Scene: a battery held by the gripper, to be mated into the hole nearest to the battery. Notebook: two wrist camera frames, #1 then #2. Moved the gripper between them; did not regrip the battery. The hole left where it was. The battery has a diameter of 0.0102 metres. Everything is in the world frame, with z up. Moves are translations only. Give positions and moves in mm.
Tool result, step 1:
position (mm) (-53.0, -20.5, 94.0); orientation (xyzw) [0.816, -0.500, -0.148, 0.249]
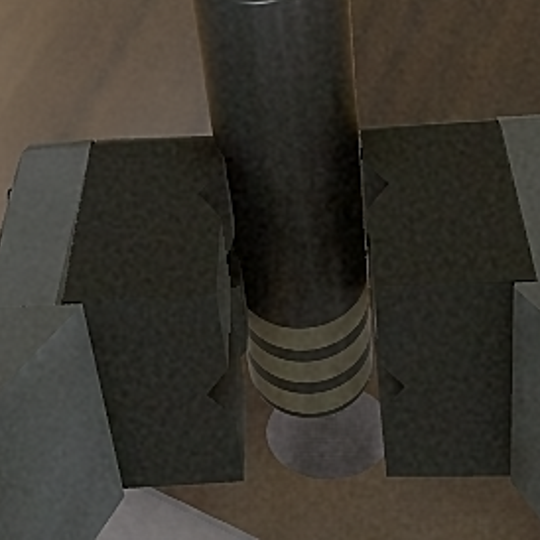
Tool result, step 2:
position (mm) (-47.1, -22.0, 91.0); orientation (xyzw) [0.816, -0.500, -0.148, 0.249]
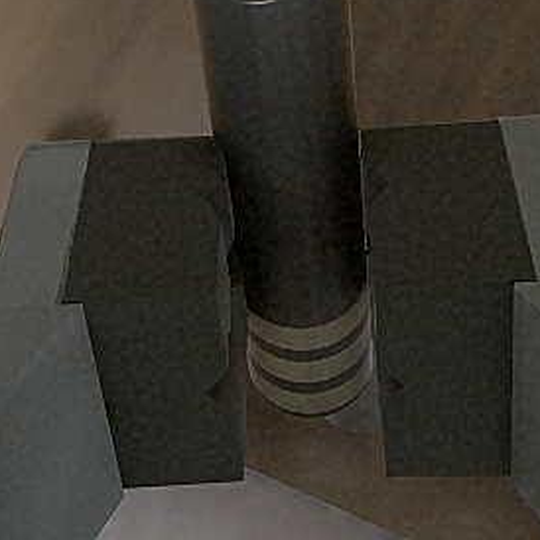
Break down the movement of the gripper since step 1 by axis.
(5.9, -1.5, -3.0)
